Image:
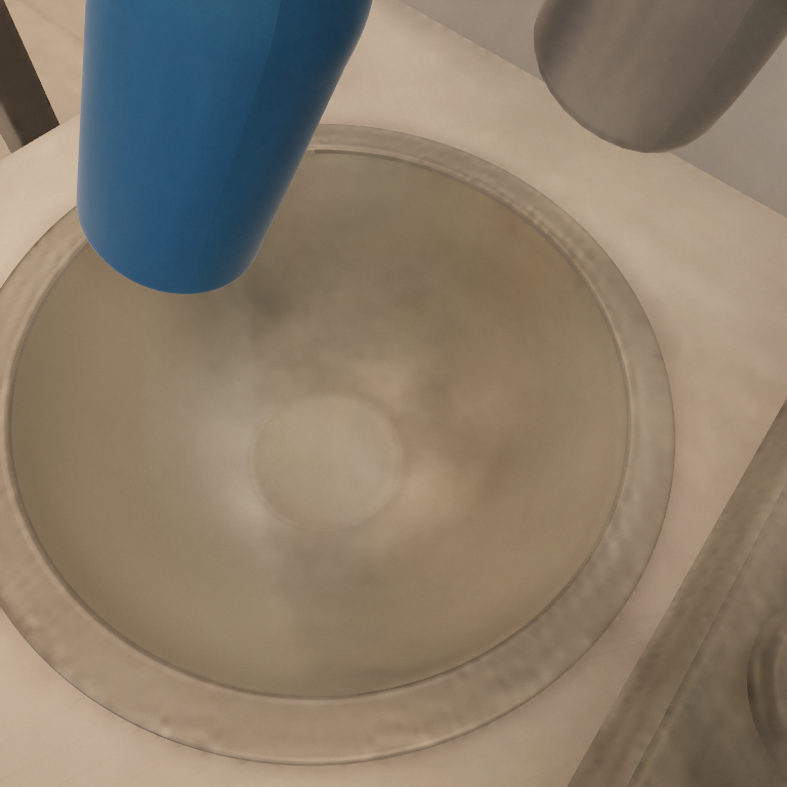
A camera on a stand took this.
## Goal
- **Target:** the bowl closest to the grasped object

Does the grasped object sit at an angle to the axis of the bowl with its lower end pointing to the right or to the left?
Left

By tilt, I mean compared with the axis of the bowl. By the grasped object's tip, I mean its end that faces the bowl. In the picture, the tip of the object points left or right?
left

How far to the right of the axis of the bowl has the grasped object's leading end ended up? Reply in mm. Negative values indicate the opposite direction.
-27

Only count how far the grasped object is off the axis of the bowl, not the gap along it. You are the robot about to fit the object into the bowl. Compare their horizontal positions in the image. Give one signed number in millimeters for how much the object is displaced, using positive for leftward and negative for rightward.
+27 mm

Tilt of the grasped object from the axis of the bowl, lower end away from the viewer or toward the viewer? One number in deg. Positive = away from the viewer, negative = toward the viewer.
8

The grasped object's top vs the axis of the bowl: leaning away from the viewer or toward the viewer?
Toward

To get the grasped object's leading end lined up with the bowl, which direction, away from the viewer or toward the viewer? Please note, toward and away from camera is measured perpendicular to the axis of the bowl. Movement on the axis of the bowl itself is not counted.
Toward
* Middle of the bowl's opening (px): (331, 363)
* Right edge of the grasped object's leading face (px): (254, 230)
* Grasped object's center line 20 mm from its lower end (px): (191, 149)
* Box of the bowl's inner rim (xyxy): [9, 148, 630, 694]
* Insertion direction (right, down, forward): [-0.08, 0.47, 0.88]
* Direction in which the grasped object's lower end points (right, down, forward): [-0.43, 0.37, 0.82]
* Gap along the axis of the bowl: 39 mm
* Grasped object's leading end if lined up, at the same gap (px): (330, 253)
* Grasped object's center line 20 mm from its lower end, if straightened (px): (143, 134)
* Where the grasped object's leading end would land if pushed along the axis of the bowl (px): (209, 340)
